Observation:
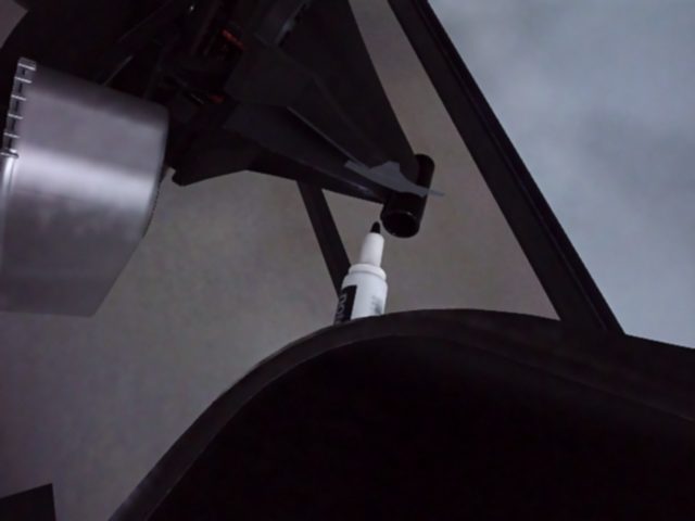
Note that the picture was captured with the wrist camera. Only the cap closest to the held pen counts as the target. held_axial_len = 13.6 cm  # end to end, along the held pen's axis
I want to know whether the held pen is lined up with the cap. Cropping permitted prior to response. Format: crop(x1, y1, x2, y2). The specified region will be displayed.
crop(330, 160, 440, 270)
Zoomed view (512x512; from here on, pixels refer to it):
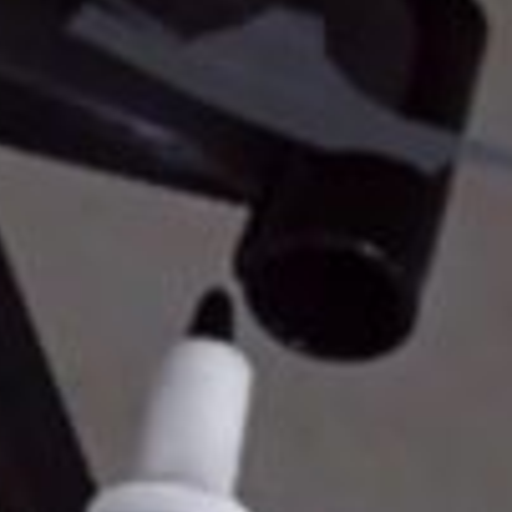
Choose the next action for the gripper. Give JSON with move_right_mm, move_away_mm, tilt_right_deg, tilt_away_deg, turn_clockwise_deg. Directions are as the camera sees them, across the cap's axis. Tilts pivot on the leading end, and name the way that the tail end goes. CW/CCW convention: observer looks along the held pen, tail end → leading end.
{"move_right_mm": 8.3, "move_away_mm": -0.3, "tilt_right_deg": -8, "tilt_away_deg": -4, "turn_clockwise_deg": 0}
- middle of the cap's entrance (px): (327, 301)
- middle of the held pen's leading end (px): (219, 291)
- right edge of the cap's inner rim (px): (398, 326)
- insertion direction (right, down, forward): [0.31, -0.73, 0.61]
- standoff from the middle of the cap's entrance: 2.7 mm
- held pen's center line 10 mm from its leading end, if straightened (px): (183, 380)
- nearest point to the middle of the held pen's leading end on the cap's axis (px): (319, 324)
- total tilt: 9.1°
